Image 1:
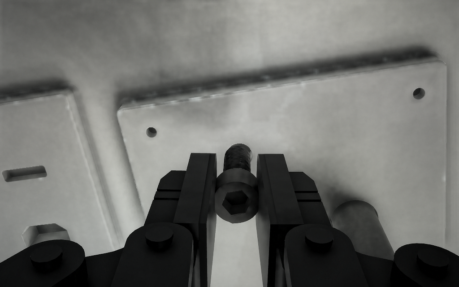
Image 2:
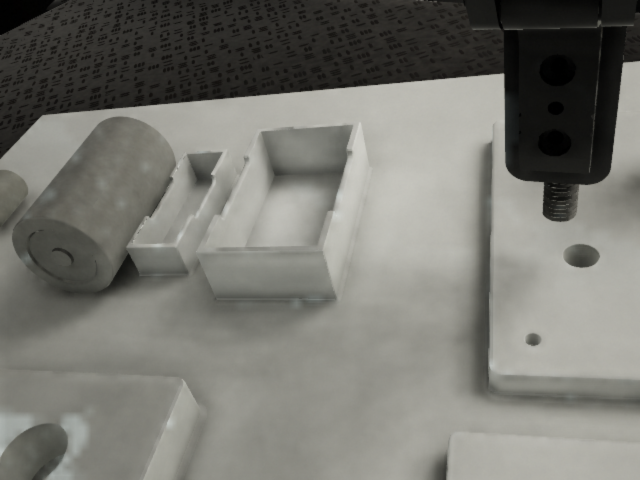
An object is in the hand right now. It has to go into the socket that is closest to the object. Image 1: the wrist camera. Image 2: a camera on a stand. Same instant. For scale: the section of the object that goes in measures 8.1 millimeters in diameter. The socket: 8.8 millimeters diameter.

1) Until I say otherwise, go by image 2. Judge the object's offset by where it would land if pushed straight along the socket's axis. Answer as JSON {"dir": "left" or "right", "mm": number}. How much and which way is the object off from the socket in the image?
{"dir": "left", "mm": 5.7}
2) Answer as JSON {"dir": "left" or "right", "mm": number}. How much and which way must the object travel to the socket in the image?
{"dir": "right", "mm": 5.7}
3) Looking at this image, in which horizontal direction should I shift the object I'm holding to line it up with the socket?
To the right.
